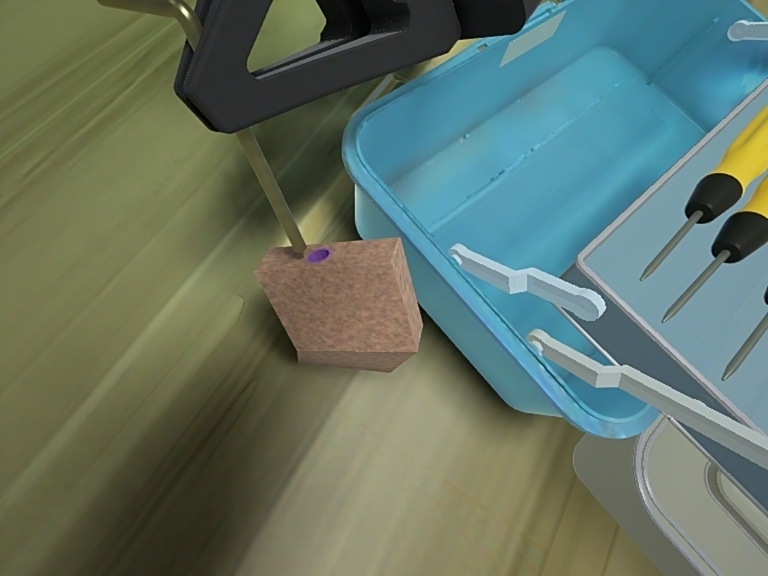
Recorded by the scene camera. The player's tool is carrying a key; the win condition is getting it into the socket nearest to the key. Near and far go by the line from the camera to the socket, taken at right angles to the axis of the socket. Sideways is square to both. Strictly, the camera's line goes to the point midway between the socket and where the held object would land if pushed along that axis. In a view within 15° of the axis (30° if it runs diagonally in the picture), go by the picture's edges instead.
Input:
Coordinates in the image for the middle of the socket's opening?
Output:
[319, 255]

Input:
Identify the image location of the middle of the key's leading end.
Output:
[300, 248]

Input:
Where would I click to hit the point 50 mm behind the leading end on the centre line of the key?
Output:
[226, 99]

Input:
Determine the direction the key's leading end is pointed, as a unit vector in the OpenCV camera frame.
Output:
[0.27, 0.73, 0.62]

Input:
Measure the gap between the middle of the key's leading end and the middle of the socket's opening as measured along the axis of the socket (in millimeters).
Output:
4.1 mm

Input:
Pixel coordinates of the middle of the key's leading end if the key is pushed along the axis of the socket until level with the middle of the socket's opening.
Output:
[305, 258]

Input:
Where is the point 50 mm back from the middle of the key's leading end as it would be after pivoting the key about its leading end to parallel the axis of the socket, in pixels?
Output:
[233, 96]

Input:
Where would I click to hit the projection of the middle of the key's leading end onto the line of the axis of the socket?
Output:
[315, 245]

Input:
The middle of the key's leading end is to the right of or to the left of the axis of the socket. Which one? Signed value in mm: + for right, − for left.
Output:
-4.7

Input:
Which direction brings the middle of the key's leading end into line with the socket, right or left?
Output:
Right

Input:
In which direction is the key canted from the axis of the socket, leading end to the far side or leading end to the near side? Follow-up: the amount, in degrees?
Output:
Far side, 1°

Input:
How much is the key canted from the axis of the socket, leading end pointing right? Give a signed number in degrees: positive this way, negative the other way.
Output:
2
